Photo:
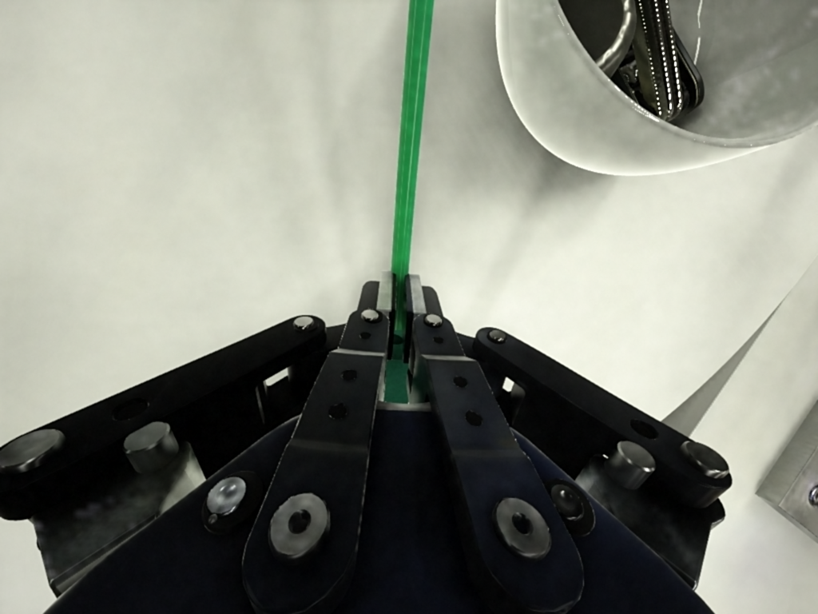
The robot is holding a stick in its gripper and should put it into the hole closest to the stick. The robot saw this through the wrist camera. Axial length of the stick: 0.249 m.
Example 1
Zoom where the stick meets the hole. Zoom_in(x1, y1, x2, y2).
zoom_in(350, 250, 450, 350)
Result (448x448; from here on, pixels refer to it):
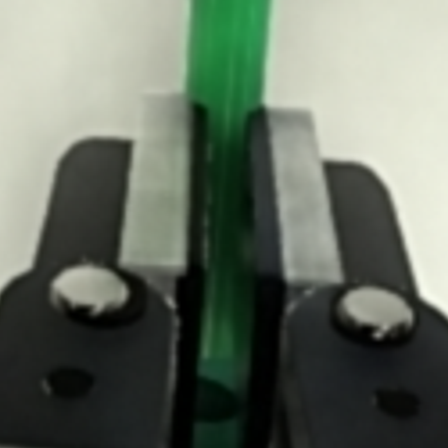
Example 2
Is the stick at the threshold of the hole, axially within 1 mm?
no
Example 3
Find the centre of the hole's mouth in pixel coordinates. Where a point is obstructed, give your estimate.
[194, 397]
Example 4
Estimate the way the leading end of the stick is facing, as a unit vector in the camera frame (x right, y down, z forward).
[-0.10, 0.93, 0.35]
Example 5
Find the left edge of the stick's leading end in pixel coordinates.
[168, 337]
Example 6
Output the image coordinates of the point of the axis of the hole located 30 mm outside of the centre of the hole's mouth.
[257, 136]
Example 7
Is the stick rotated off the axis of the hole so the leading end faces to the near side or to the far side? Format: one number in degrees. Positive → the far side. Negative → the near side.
-2
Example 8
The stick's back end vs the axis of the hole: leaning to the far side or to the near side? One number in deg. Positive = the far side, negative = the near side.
2
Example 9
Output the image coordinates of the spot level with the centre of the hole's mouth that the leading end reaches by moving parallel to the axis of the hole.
[193, 394]
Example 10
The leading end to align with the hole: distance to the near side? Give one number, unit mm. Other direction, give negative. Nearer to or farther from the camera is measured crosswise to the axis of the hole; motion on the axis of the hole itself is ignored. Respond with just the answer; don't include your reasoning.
0.5
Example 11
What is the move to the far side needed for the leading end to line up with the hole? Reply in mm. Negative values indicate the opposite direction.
-0.5
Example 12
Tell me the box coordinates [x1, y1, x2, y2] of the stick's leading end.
[167, 326, 243, 358]
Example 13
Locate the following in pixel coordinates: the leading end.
[205, 342]
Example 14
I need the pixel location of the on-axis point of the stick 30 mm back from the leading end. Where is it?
[230, 62]
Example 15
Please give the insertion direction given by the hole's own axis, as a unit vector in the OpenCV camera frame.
[-0.23, 0.90, 0.38]
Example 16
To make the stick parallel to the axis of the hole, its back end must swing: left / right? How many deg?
right, 8°
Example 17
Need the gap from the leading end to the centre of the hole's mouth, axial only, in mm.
6.5 mm
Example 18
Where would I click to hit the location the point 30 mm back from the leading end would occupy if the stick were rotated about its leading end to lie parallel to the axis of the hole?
[270, 72]
